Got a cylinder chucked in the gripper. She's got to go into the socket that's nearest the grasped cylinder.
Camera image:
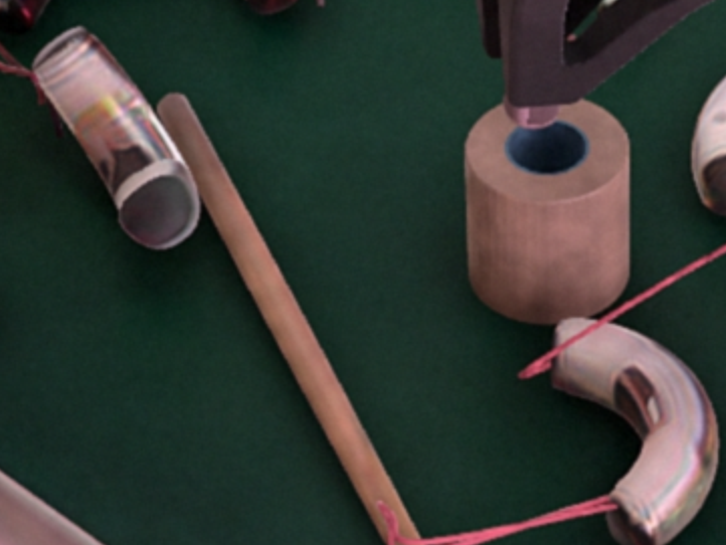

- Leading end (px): (531, 110)
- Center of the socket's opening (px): (547, 147)
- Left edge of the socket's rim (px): (508, 147)
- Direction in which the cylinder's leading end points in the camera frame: [-0.08, 0.62, 0.78]
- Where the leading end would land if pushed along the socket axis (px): (532, 151)
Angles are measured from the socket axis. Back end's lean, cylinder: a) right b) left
a
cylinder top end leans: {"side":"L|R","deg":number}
{"side":"R","deg":5}
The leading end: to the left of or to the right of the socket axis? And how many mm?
2.9 mm left
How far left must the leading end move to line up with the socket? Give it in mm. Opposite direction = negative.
-2.9
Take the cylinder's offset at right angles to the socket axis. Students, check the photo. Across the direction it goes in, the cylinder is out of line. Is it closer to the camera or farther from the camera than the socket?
Closer
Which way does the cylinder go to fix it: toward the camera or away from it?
Away from the camera, 1.3 mm.
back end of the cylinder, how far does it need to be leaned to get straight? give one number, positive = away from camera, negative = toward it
+8°
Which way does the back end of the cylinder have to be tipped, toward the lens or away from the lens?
Away from the lens
